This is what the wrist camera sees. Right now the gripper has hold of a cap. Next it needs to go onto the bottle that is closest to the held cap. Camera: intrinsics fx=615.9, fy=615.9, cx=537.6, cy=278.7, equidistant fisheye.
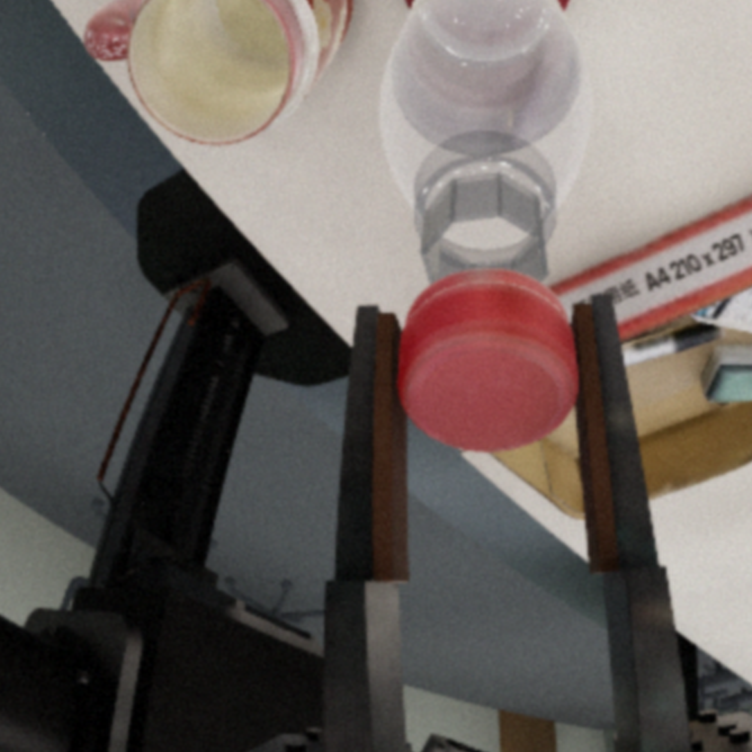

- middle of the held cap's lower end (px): (486, 334)
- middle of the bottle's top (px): (485, 263)
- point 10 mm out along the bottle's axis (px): (485, 297)
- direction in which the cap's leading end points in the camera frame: [-0.08, -0.58, 0.81]
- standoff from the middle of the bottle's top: 15.0 mm
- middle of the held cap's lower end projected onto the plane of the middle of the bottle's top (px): (486, 281)
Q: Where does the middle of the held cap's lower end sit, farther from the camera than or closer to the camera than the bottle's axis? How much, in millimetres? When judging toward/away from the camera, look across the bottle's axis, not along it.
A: 5.0 mm farther
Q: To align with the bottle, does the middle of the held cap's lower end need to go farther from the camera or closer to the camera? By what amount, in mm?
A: 5.0 mm closer
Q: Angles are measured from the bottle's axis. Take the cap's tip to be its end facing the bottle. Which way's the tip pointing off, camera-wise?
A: Away from the camera.
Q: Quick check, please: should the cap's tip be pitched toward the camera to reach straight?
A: Yes
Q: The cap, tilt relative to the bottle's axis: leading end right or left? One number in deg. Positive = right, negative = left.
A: 0
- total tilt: 6°
